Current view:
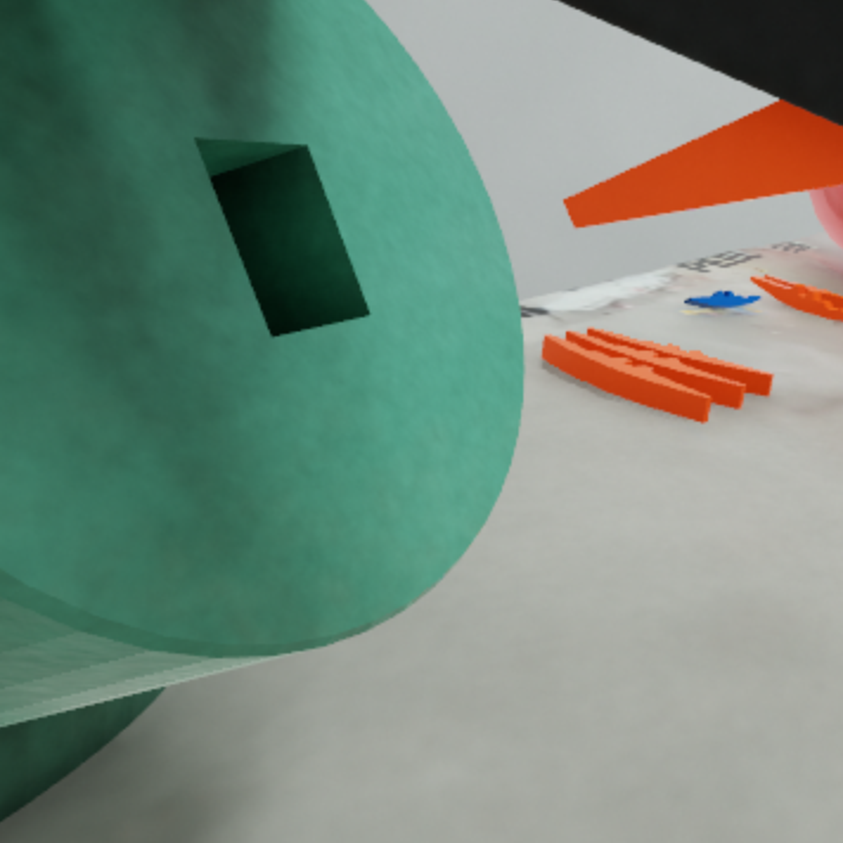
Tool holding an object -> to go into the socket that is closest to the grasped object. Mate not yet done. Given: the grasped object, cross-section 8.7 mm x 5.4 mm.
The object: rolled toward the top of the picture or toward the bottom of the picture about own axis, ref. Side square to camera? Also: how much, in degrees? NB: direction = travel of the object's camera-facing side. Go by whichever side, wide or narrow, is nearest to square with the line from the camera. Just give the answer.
Up, 7°
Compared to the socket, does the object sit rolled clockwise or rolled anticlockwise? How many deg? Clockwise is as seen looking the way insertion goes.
Anticlockwise, 1°
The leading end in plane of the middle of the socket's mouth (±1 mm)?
No
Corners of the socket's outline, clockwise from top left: (193, 137), (307, 145), (370, 315), (271, 337)
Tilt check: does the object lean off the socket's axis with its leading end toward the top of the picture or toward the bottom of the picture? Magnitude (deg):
Down, 6°
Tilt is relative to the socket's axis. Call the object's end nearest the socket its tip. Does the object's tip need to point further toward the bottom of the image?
No
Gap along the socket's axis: 20.9 mm
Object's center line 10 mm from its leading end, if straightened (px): (771, 160)
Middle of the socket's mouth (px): (290, 234)
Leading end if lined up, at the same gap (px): (605, 136)
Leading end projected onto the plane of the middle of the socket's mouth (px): (247, 319)
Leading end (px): (592, 214)
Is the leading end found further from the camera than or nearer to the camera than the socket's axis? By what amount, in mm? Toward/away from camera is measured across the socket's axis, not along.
Nearer, 5.8 mm
